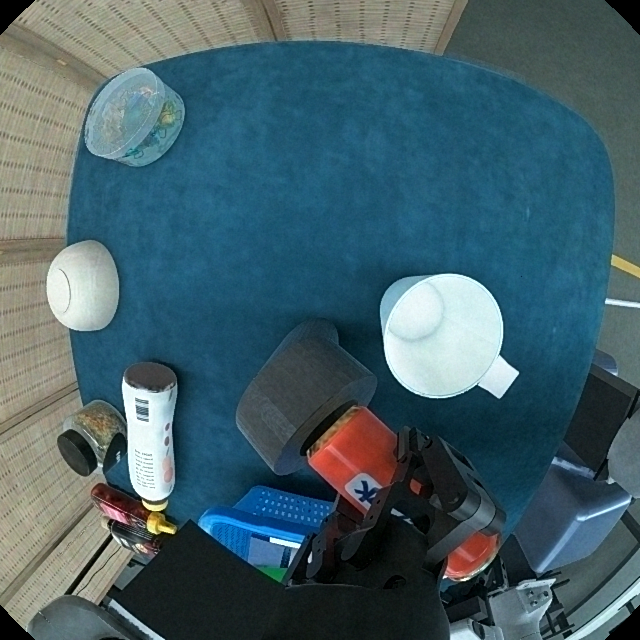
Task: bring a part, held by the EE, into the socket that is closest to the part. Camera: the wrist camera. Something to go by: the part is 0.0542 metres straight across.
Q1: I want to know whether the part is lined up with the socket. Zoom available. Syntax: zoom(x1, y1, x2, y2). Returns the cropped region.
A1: zoom(180, 280, 540, 640)
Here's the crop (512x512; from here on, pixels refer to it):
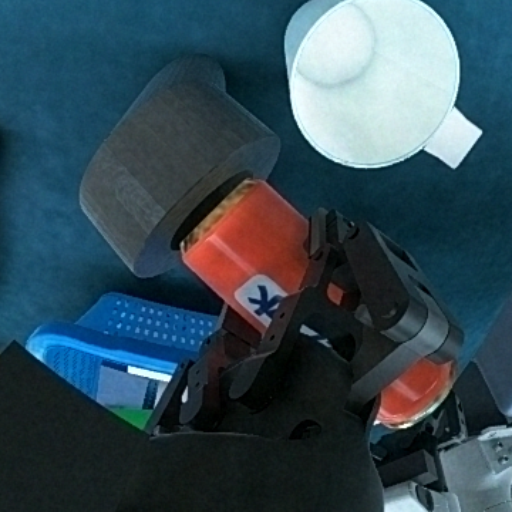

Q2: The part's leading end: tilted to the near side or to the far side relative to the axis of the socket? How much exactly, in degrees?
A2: near side, 13°

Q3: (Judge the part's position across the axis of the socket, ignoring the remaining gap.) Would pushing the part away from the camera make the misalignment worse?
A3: No

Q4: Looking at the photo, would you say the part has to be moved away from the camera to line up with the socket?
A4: Yes

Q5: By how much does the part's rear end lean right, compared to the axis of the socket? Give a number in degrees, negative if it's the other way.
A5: 0
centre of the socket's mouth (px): x=213, y=212
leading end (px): x=213, y=211
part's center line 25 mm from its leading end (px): x=251, y=247
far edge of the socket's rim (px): x=222, y=220
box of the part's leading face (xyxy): [178, 176, 248, 245]
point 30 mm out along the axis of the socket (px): x=254, y=251
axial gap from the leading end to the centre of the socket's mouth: 0.0051 m
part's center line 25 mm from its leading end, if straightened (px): x=251, y=247
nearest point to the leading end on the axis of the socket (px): x=220, y=218
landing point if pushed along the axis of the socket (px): x=206, y=204
